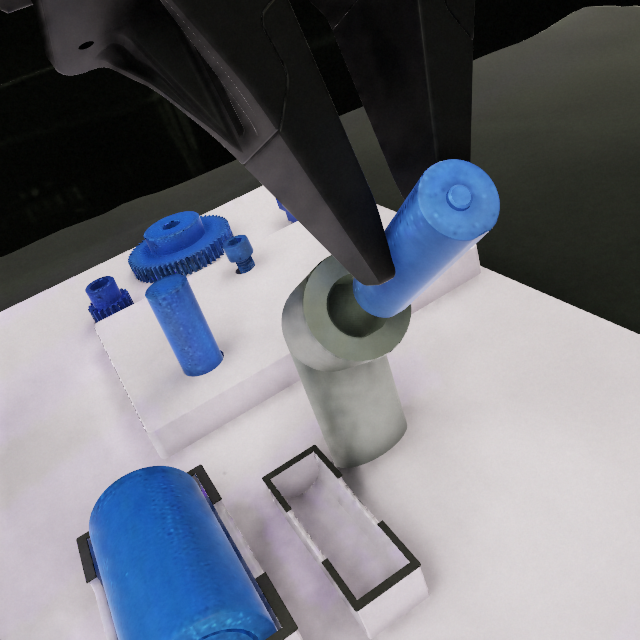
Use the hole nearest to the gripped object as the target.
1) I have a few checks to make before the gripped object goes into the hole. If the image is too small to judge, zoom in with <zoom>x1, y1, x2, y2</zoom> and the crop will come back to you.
<zoom>250, 170, 520, 440</zoom>
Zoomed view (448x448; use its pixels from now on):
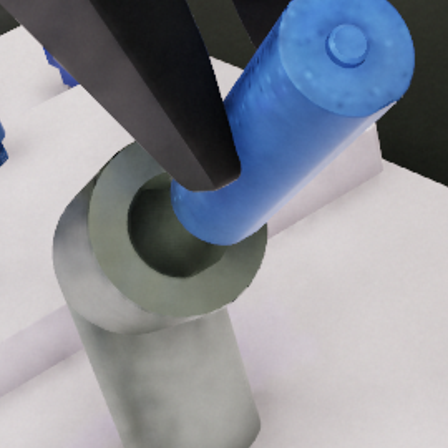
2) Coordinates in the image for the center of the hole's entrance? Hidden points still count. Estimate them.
[179, 223]
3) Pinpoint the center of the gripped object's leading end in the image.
[219, 197]
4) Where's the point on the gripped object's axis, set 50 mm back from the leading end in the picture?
[351, 46]
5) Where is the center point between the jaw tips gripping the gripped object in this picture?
[270, 156]
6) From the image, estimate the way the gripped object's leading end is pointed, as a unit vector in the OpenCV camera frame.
[-0.17, 0.25, 0.95]
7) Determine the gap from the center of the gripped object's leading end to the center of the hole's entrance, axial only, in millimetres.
4.1 mm
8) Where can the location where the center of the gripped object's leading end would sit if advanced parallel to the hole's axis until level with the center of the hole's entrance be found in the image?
[210, 202]
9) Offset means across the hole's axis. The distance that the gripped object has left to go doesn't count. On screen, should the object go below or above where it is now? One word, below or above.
below
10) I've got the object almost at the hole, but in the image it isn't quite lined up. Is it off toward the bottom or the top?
top
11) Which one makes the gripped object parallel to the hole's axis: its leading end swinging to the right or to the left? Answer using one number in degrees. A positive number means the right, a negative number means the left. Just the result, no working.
-3
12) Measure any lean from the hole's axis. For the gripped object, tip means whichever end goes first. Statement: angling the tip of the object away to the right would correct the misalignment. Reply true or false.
false
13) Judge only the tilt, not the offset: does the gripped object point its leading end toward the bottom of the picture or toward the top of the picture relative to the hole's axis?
Down
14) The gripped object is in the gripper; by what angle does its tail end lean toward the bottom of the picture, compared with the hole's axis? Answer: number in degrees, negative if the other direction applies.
-5
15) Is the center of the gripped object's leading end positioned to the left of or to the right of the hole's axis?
Right
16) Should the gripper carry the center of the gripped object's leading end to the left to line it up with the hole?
Yes
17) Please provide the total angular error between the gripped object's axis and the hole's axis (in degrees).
6 degrees
